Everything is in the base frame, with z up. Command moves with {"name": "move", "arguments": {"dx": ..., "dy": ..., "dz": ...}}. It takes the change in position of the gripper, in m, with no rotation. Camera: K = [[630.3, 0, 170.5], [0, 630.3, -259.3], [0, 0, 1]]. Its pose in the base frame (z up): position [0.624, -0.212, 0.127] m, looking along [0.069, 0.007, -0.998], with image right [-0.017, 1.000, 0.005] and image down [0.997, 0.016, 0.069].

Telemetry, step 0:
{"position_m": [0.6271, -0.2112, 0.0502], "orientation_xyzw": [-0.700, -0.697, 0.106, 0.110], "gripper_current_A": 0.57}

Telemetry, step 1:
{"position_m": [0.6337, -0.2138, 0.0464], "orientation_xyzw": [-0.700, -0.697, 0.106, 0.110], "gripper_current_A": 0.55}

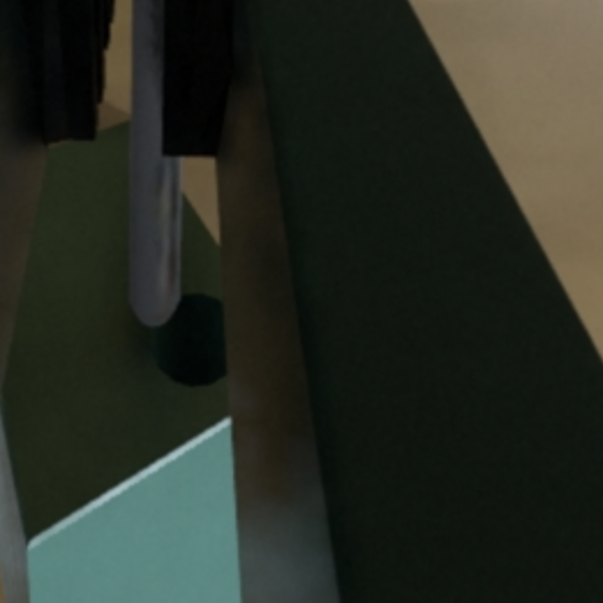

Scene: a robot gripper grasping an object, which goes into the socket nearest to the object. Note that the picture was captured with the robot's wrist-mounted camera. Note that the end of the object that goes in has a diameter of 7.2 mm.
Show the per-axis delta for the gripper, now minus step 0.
[0.0066, -0.0026, -0.0038]
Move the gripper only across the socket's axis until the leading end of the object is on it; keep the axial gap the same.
{"name": "move", "arguments": {"dx": -0.0003, "dy": 0.0057, "dz": 0.0025}}
